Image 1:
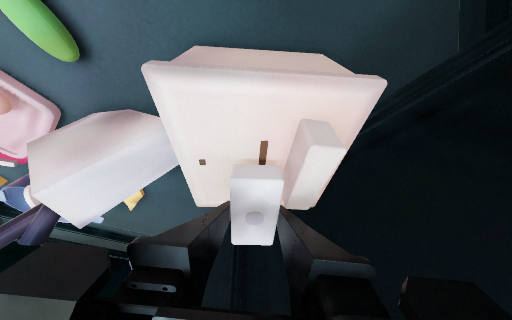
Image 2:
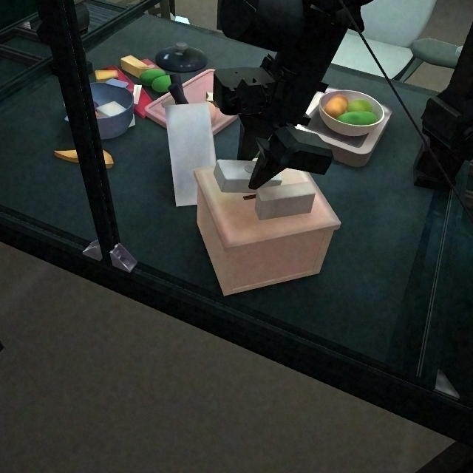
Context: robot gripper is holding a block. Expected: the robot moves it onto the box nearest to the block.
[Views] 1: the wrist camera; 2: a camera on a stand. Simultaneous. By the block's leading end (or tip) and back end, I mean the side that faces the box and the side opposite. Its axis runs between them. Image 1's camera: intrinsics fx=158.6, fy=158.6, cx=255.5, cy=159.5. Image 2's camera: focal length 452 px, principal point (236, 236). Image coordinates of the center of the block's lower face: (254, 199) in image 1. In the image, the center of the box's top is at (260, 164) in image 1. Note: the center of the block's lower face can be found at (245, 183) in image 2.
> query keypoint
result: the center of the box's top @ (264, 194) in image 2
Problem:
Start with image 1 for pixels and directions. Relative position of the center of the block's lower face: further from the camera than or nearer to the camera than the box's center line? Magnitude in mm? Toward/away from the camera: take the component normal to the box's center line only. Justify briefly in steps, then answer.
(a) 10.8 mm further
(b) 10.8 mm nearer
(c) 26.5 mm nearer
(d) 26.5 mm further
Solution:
Image 1: leading end at (254, 199), box at (260, 164)
Image 2: leading end at (245, 183), box at (264, 194)
Let g be the gap along the axis, d the offset away from image 1's camera, and s the offset to the right in image 1
s ≈ -7.9 mm
In image 1 it looks 32.8 mm out along the axis: 0.71 g + 0.7 d + 0.03 s = 32.8
In image 2 it looks 10.1 mm out along the axis: 0.74 g - 0.36 d - 0.57 s = 10.1
Solving: g = 20.4 mm, d = 26.5 mm
Answer: d

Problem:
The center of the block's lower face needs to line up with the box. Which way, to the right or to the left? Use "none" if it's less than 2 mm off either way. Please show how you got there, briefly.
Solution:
Leading end at (254, 199), box at (260, 164)
Gap along the axis ≈ 20.3 mm
Pushed straight on, it lands at (253, 182)
Its miss has a component of 8.0 px to the left
Scale that way ≈ 1.01 px/mm
Offset = 8.0 / 1.01 = 7.9 mm
Answer: right

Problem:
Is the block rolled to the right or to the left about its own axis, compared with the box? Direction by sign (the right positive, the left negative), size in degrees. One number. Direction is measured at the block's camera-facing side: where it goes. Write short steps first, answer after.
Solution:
Across its leading end, its midline runs from (233, 198) to (274, 199)
Matched to the box, that would run from (233, 198) to (274, 199)
So it's rolled about 0°
Answer: 0

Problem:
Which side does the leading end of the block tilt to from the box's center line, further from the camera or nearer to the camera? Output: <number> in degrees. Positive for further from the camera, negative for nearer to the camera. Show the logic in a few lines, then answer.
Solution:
If it were straight, the block would be seen about 57° from end-on
It's seen about 44° from end-on
Its back end leans 57 - 44 = 13° nearer to the camera, so its leading end points further from the camera
Answer: +13

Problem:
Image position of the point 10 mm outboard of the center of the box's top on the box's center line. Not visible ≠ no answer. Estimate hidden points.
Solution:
(261, 172)

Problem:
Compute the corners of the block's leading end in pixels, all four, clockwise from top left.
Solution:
(232, 163), (280, 164), (270, 226), (233, 225)

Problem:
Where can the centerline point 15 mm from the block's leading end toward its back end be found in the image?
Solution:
(254, 211)

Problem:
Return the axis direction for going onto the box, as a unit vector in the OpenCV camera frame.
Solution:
[-0.03, -0.69, 0.72]

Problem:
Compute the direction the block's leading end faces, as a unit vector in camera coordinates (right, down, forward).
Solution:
[-0.03, -0.50, 0.86]

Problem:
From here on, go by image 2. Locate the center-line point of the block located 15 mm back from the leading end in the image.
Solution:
(248, 174)

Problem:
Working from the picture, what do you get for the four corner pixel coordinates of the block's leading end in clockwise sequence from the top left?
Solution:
(212, 172), (266, 174), (277, 193), (221, 193)

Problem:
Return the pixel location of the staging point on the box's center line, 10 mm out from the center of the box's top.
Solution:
(265, 188)

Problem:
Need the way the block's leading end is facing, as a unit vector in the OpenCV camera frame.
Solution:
[-0.28, 0.70, 0.65]

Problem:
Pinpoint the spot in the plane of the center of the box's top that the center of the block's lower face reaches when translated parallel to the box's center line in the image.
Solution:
(243, 195)

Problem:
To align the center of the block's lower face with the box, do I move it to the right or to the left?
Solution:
right

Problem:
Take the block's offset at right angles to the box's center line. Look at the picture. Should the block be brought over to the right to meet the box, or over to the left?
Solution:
right
